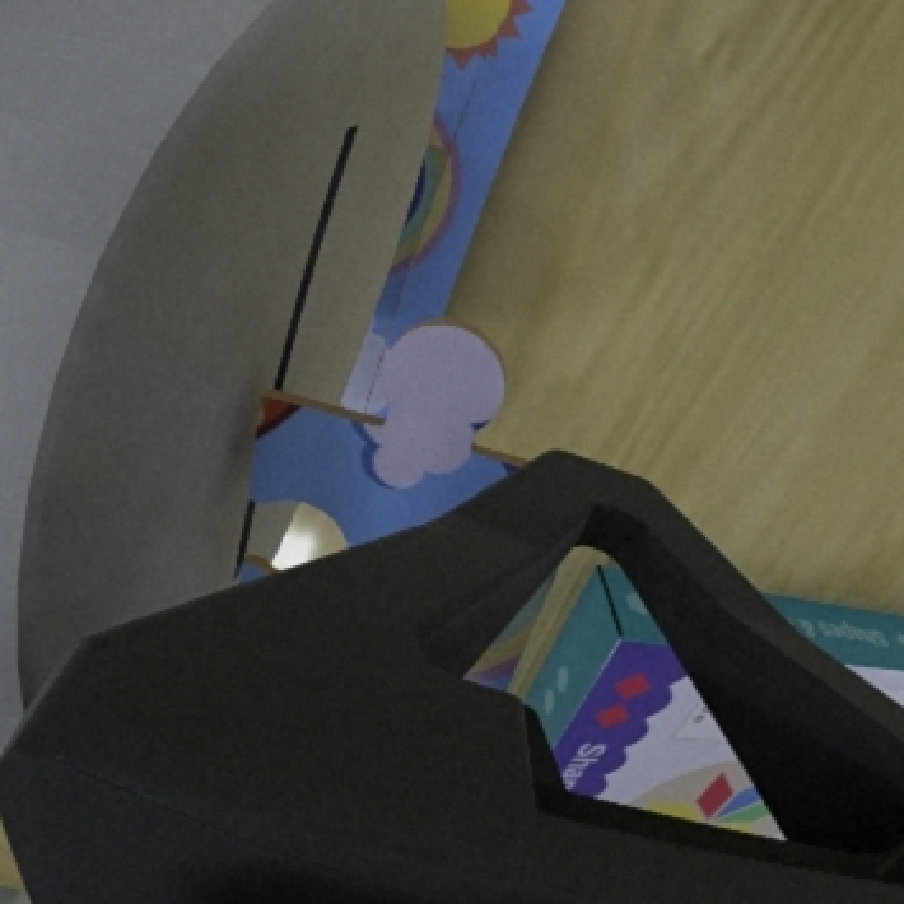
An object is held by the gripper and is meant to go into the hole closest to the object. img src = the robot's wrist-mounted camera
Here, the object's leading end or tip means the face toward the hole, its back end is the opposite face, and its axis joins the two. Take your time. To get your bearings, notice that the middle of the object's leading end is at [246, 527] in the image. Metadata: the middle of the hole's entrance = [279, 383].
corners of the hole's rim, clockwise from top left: [347, 128], [359, 124], [242, 567], [232, 584]
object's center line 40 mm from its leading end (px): [525, 604]
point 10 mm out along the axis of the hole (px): [344, 408]
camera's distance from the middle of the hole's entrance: 11.4 cm
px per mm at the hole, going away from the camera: 1.7
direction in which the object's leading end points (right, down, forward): [-0.95, -0.27, -0.13]
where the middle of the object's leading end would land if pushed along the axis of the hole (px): [224, 518]

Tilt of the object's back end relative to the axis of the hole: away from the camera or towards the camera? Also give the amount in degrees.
0°

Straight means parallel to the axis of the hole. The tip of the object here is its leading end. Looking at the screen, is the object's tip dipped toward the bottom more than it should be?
Yes

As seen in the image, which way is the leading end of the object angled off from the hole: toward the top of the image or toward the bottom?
bottom
